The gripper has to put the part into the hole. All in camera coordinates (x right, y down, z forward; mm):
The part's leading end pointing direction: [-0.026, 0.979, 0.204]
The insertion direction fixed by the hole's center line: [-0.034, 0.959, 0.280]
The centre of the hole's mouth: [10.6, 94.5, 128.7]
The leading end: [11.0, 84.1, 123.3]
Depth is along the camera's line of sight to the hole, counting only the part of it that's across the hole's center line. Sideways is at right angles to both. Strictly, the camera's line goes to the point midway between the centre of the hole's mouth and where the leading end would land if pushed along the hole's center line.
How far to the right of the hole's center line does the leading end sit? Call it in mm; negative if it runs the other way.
0

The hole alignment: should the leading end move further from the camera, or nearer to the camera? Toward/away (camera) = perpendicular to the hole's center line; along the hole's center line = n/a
further

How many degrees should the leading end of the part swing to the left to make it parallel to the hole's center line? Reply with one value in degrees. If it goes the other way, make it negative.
1.1

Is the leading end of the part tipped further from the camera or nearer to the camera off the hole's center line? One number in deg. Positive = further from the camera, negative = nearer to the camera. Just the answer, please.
-4.4
